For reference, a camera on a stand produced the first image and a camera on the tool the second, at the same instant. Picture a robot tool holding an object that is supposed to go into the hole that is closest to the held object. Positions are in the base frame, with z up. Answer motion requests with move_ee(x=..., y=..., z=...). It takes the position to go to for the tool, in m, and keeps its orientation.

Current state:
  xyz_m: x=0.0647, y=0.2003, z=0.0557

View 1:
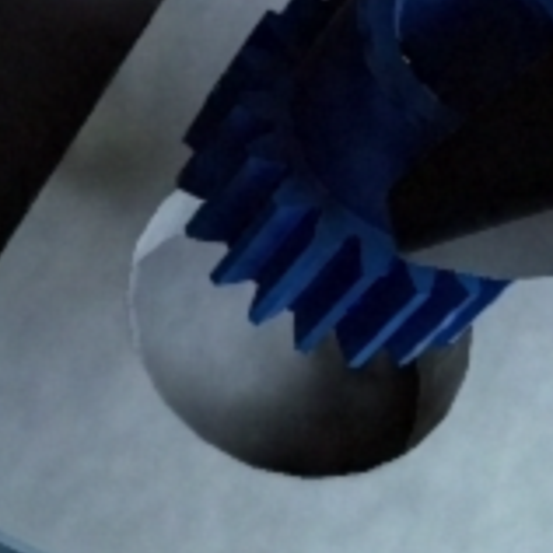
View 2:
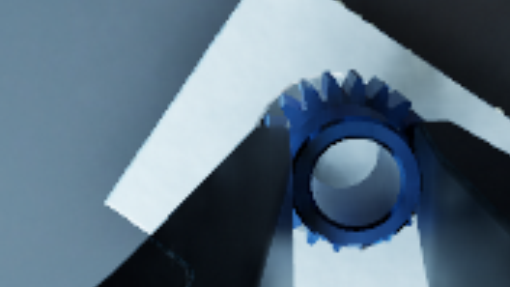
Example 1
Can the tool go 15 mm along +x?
move_ee(x=0.0797, y=0.2003, z=0.0557)
